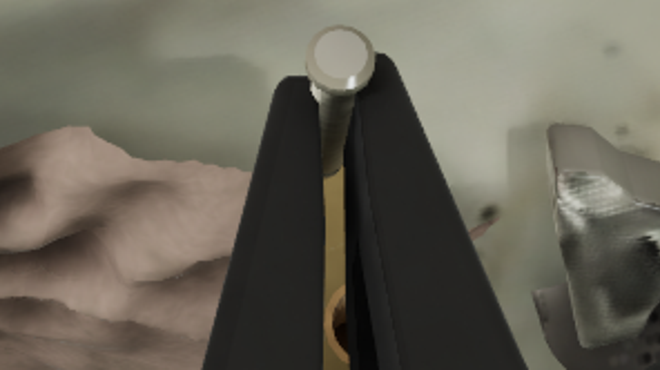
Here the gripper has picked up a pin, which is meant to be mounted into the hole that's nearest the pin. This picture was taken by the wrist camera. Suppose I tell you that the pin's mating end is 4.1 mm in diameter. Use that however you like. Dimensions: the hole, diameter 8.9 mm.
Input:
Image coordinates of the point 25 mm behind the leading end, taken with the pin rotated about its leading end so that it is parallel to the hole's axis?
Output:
(341,49)
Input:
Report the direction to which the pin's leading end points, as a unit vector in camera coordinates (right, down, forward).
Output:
[-0.07, 0.47, 0.88]
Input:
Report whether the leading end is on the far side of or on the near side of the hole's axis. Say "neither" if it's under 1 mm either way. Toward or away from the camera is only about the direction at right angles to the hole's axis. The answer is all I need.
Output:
Far side
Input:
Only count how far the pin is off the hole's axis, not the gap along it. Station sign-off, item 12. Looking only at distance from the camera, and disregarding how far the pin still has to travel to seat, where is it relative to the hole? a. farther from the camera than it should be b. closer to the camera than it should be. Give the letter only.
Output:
a
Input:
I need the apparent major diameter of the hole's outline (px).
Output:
78 px
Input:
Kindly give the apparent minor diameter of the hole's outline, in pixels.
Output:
73 px
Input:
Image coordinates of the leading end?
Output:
(323,162)
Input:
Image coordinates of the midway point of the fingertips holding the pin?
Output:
(330,97)
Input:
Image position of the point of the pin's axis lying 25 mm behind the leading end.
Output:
(337,75)
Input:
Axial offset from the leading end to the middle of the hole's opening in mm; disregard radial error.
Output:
Hard to tell when looking along the axis: probably 21 to 35 mm. A look from the side would settle it.
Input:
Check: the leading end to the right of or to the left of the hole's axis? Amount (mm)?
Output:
Left, 9.5 mm
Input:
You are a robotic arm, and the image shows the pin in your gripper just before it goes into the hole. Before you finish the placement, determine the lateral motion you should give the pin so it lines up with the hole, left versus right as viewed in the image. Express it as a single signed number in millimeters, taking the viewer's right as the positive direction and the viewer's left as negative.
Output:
+9.5 mm
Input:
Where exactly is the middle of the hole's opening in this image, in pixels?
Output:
(369,322)
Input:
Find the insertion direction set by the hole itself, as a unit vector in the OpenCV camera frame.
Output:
[-0.08, 0.55, 0.83]
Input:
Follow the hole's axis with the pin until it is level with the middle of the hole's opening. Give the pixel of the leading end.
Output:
(312,236)
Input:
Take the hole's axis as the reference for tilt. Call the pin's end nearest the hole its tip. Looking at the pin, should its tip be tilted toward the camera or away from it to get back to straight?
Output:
toward
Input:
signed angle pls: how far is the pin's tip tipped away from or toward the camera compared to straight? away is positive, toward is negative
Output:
+5°
